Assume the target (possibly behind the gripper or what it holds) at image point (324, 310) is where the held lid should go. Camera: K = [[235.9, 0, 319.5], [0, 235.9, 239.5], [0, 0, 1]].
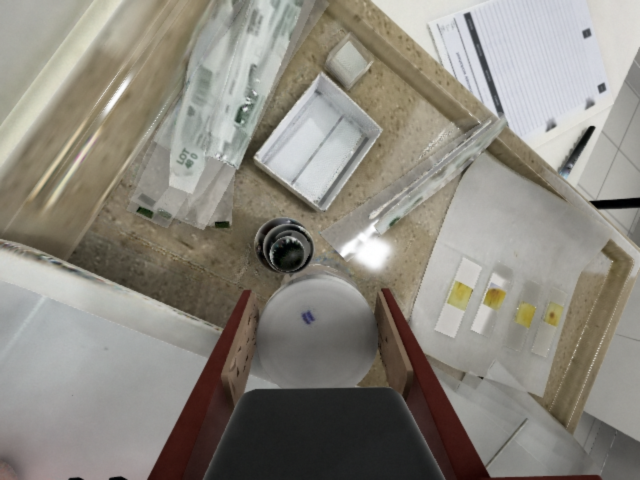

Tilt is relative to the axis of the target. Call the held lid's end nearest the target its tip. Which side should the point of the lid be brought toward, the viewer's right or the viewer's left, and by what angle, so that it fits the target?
The viewer's left, 13.1°
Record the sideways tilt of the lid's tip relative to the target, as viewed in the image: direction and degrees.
Right, 13.1°
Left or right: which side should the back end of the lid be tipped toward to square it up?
Right
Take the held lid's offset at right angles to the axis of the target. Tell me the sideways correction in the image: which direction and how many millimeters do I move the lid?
Right, 11.0 mm
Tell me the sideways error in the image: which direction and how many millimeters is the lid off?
Left, 11.0 mm
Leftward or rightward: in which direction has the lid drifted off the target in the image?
Leftward
